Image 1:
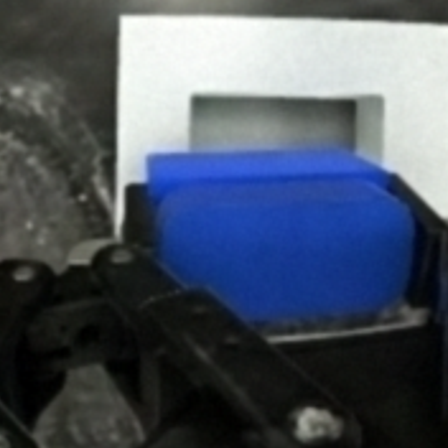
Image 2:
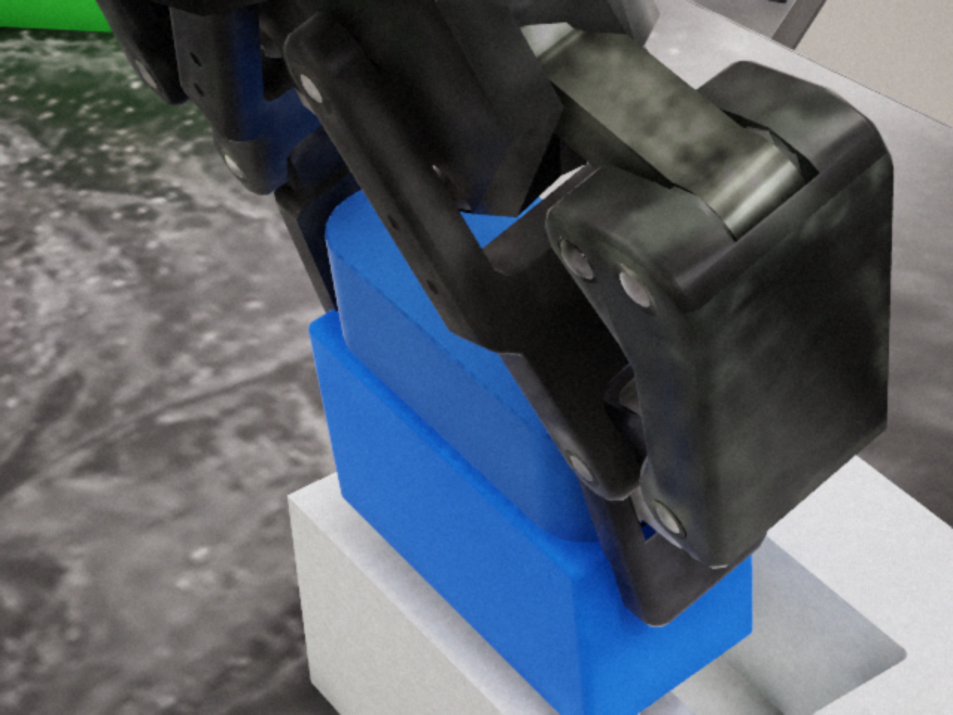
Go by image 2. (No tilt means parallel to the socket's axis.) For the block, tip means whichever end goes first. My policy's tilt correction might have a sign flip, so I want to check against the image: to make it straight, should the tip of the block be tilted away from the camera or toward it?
The tip should be tilted toward the camera.

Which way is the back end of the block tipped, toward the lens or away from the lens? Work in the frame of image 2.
Toward the lens

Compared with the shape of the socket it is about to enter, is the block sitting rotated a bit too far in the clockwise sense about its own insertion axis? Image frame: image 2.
No

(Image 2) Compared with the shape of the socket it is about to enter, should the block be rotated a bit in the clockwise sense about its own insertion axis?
Yes

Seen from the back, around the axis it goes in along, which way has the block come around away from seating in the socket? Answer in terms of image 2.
Counterclockwise

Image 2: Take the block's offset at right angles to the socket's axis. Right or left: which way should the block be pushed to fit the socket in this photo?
It should be pushed to the right.

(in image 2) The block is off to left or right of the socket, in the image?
Left

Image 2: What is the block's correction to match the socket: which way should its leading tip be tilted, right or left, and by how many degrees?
Left, 2 degrees

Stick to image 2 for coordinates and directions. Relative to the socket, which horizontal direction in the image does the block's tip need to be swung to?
Left

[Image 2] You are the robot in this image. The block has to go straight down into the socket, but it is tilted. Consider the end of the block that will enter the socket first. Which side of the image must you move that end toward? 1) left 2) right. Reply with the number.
1
